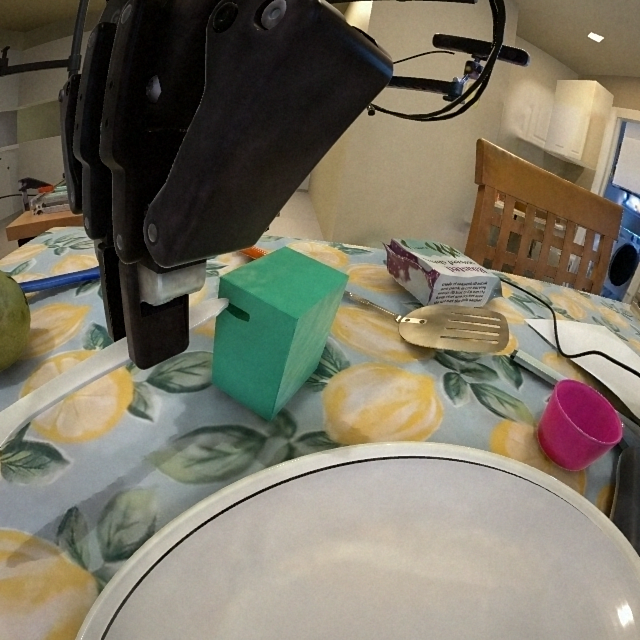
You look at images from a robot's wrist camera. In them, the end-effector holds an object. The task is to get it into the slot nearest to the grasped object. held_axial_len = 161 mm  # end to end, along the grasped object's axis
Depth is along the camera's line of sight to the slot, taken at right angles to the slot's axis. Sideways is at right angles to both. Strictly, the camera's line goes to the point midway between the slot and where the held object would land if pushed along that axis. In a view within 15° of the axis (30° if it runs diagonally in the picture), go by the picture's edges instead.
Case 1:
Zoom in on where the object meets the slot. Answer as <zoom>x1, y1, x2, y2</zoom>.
<zoom>160, 240, 270, 350</zoom>
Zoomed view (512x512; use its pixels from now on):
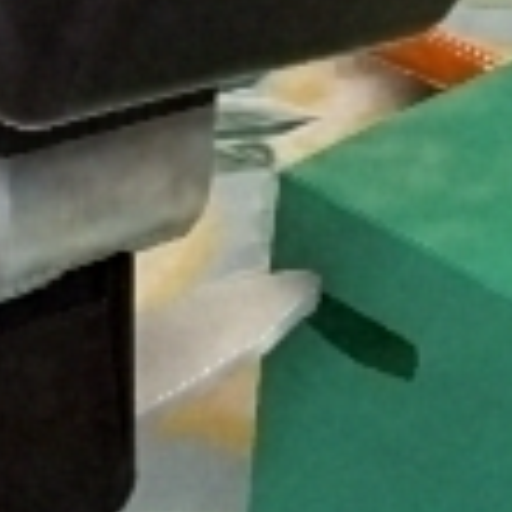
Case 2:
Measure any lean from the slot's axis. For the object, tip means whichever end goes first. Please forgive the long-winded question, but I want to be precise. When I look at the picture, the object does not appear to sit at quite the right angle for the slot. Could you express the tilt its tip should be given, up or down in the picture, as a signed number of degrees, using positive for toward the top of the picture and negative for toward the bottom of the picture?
+3.4°
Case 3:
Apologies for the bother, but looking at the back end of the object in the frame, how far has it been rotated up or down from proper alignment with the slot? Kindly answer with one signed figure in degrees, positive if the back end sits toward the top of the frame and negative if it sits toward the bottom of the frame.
+3.4°
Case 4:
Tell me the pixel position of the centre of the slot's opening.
(356, 336)
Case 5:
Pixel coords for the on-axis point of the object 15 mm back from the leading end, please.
(189, 346)
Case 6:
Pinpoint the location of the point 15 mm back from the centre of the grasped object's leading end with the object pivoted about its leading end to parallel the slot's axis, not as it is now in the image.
(201, 349)
